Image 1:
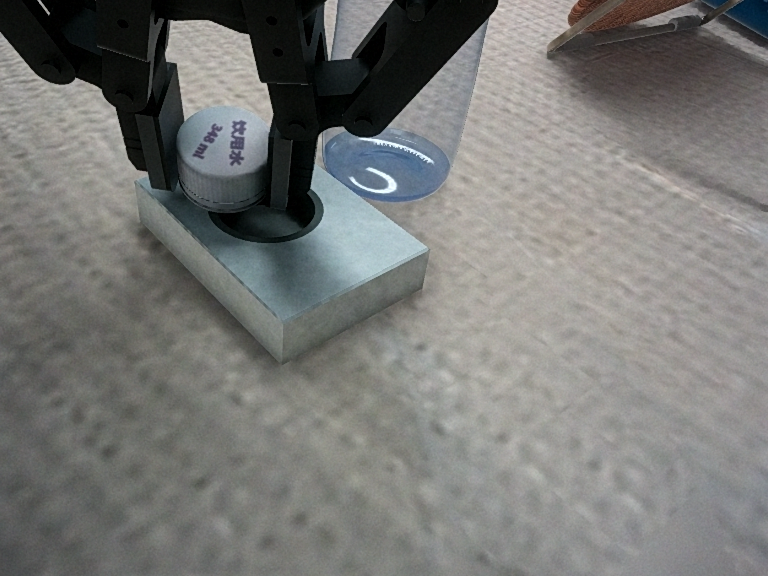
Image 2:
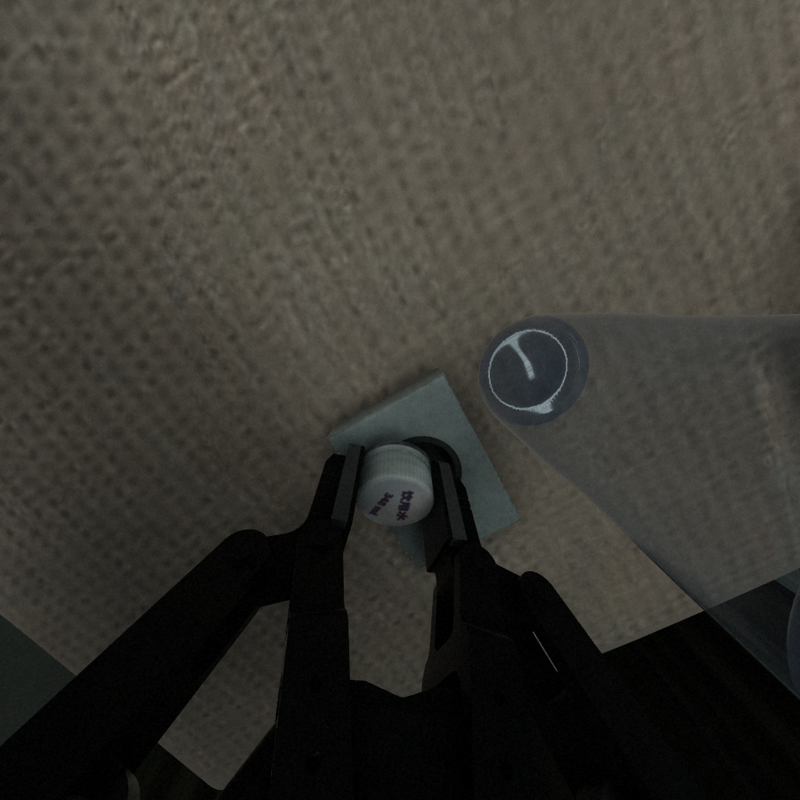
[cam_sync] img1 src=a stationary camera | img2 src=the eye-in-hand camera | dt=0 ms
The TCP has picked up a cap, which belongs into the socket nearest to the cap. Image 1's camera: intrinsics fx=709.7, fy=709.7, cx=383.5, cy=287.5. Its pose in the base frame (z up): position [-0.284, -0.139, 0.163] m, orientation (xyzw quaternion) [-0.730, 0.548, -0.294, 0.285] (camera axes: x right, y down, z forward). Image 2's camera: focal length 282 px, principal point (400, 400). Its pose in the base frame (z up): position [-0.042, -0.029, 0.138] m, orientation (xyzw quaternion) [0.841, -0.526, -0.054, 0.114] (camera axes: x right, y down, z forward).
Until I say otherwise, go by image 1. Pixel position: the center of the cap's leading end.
(226, 175)
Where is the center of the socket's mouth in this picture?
(266, 207)
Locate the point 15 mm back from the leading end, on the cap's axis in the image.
(224, 145)
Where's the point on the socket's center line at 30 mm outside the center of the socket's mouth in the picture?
(267, 128)
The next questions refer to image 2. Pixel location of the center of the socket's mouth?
(421, 474)
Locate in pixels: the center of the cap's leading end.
(394, 467)
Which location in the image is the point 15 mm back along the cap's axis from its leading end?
(394, 495)
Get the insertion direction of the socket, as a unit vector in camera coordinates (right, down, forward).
[-0.03, -0.25, 0.97]
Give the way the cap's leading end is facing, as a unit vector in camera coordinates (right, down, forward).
[0.00, -0.54, 0.84]
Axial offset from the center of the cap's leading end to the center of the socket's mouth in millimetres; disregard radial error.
7.8 mm
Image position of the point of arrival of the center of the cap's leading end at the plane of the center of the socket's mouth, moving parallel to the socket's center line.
(394, 459)
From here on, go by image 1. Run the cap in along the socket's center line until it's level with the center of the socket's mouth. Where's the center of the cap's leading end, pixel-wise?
(227, 194)
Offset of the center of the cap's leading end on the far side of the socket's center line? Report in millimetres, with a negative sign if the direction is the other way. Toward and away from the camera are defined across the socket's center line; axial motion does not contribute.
7.2
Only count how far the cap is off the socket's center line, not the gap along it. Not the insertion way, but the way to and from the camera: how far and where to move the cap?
7.2 mm closer to the camera
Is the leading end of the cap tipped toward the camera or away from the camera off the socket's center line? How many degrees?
Away, 19°
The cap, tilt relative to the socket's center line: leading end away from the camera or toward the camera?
Away
